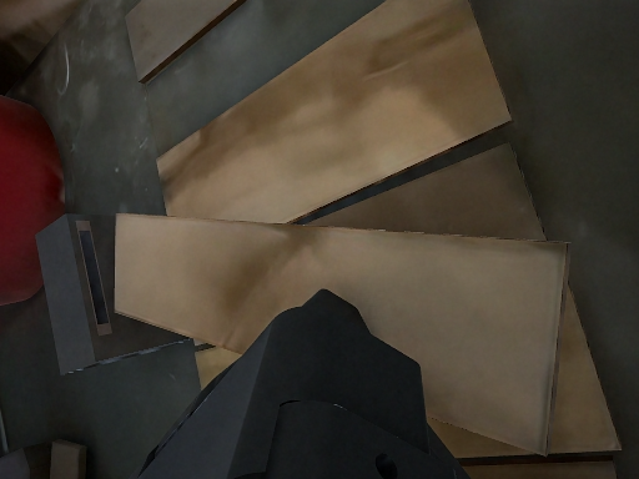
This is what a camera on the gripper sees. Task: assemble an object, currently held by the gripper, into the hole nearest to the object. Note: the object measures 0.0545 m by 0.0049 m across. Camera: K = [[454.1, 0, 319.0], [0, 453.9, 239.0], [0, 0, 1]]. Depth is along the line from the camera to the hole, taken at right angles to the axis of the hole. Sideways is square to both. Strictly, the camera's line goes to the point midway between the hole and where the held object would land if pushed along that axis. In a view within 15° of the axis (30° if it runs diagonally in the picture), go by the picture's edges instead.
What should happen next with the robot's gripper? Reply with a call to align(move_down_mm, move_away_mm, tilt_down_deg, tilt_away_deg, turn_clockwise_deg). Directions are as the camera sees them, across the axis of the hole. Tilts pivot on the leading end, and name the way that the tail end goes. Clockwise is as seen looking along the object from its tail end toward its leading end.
align(0.3, -0.2, -18, 15, -1)
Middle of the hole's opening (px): (93, 276)
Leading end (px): (118, 262)
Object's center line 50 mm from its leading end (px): (171, 272)
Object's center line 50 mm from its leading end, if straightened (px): (176, 232)
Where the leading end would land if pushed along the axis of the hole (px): (93, 275)
